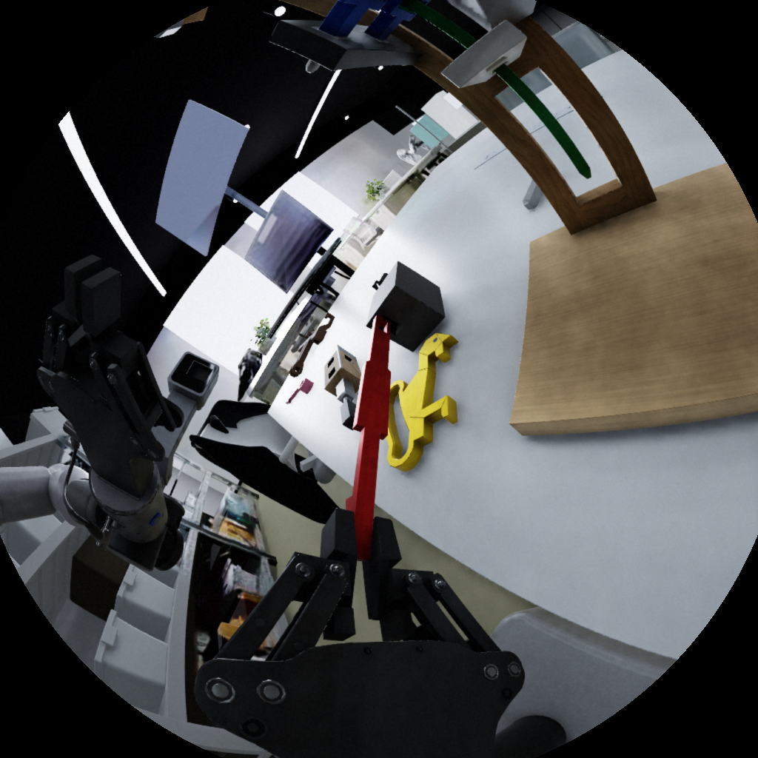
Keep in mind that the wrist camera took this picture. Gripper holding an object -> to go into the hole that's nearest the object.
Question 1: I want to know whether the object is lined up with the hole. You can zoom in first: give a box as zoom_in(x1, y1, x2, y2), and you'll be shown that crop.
zoom_in(330, 260, 430, 360)
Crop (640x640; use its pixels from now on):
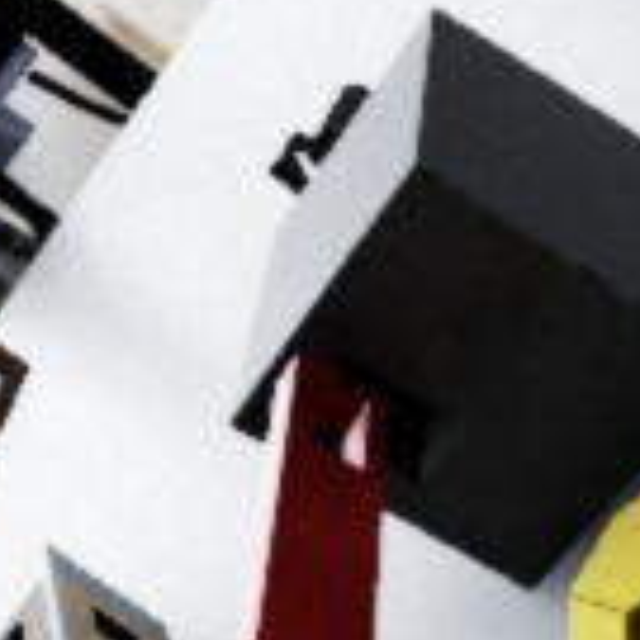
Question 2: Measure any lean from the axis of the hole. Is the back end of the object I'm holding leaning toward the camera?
Yes.
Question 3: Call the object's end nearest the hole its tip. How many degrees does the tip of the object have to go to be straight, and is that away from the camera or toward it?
2°, toward the camera
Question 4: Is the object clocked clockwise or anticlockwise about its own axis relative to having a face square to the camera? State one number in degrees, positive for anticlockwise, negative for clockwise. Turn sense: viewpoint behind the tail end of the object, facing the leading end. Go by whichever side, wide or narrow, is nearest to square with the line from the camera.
-23
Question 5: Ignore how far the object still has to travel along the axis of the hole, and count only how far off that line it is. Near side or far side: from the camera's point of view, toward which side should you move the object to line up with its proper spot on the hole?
Far side
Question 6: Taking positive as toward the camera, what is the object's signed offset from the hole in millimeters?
+6.5 mm
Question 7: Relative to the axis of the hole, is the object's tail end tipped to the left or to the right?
Right
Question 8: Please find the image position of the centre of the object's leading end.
(334, 376)
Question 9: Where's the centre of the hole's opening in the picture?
(380, 420)
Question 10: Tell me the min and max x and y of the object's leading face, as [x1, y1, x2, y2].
[289, 346, 380, 405]
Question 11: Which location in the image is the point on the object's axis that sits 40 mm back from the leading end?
(312, 585)
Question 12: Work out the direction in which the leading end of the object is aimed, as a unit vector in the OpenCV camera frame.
[0.06, -0.67, 0.74]
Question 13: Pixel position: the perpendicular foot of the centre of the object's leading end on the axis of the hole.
(379, 430)
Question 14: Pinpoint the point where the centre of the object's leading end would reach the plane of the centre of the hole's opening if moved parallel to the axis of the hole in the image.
(336, 367)
